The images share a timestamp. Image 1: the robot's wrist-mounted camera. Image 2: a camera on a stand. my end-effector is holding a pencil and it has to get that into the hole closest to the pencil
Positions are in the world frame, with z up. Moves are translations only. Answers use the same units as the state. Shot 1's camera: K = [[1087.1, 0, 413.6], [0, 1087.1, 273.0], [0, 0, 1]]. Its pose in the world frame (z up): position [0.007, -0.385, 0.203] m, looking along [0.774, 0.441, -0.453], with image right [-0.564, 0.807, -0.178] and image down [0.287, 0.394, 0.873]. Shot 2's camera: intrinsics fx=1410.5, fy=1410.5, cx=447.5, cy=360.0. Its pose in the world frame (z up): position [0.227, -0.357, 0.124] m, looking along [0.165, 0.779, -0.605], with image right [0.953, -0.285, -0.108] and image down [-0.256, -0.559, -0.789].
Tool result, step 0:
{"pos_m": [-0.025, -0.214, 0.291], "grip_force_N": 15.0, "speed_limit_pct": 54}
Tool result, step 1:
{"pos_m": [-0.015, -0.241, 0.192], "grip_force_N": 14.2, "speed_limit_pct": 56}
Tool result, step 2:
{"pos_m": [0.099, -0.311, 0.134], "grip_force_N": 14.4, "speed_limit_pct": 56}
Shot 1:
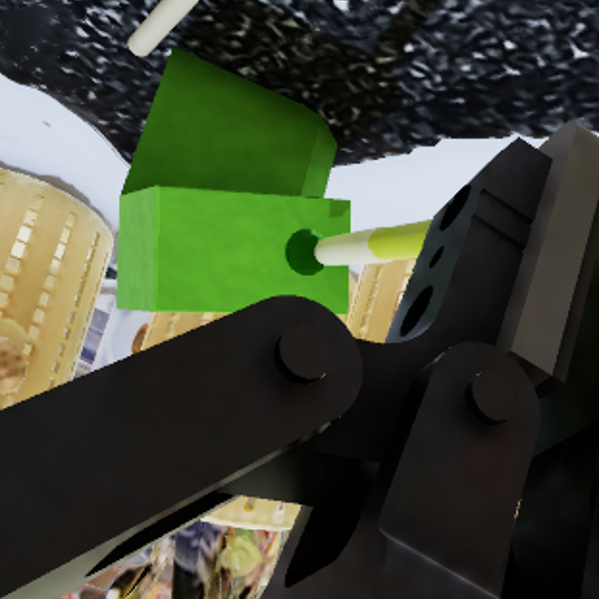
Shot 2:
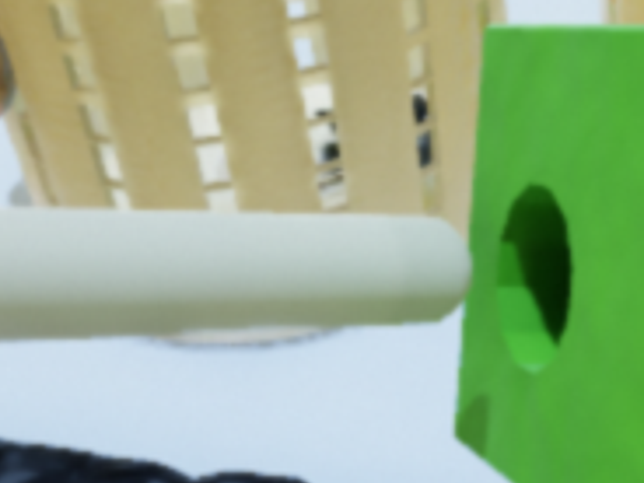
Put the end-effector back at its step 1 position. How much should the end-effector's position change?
[-0.114, 0.070, 0.058]
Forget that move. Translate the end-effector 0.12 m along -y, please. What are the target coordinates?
[0.099, -0.431, 0.134]
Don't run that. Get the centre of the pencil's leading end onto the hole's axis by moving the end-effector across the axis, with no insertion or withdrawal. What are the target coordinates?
[0.099, -0.314, 0.135]
